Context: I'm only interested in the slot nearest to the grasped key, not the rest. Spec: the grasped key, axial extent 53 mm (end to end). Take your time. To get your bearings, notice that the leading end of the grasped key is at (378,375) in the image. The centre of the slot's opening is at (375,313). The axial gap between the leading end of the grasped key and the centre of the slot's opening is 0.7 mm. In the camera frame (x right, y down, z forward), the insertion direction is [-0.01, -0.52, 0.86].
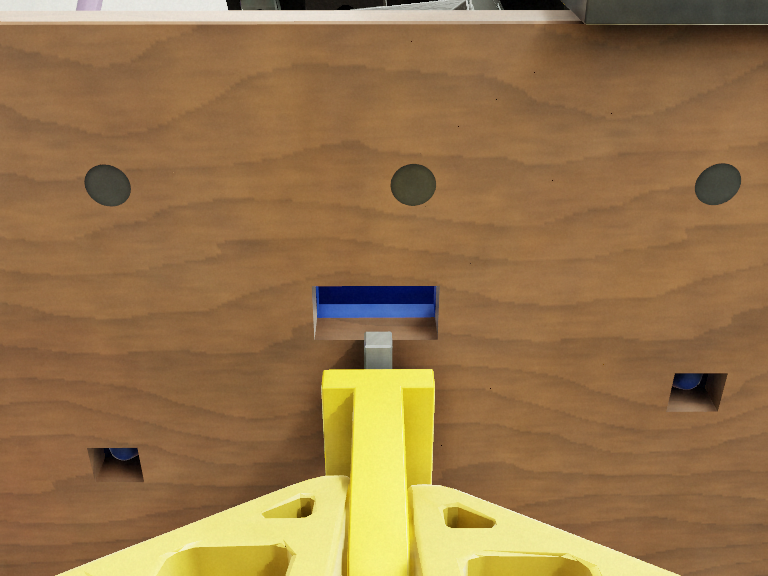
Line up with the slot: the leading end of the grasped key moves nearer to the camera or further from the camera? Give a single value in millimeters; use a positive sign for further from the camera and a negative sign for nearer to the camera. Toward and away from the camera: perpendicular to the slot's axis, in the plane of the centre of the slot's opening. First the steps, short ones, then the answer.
Leading end at (378,375), slot at (375,313)
Gap along the axis ≈ 0.7 mm
Pushed straight in, it lands at (378,372)
Its miss has a component of 59.4 px further from the camera
Scale that way ≈ 5.6 px/mm
Offset = 59.4 / 5.6 = 10.6 mm
Answer: -10.6
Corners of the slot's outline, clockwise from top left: (312,286), (439,286), (437,338), (315,338)
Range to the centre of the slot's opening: 12.0 cm
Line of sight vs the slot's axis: 33°
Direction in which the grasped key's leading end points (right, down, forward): [-0.01, -0.50, 0.86]
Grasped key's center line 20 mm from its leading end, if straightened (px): (378,469)
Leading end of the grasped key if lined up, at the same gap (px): (375,315)
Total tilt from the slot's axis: 1°
